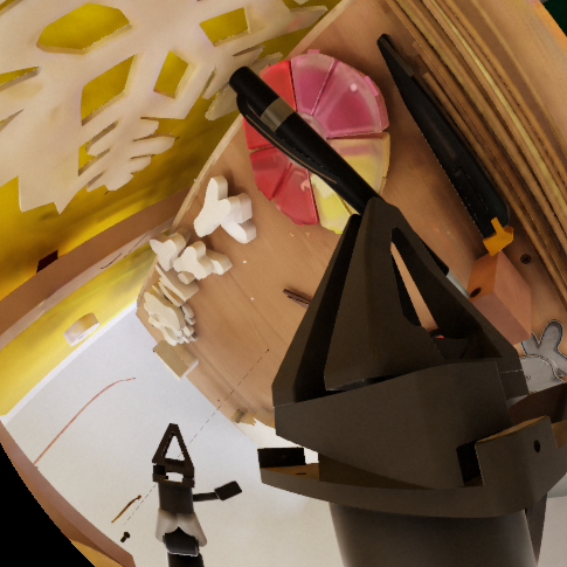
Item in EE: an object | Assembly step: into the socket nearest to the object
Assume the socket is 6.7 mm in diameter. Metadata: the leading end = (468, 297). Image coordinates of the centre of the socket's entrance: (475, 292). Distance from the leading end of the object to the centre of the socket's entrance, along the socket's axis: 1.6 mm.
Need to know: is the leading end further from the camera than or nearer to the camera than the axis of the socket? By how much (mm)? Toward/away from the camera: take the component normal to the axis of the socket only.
nearer, 2.6 mm
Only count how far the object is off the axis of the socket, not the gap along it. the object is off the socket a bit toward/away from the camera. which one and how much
toward, 2.6 mm
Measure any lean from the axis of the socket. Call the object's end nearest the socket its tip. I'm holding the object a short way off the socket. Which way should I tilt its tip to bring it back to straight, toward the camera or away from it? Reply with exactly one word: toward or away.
toward
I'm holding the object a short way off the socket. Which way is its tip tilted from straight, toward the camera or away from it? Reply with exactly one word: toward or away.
away
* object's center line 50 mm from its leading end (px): (398, 232)
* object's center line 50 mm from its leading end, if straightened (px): (403, 221)
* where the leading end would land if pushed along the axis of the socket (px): (470, 299)
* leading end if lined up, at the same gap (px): (473, 290)
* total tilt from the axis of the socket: 12°
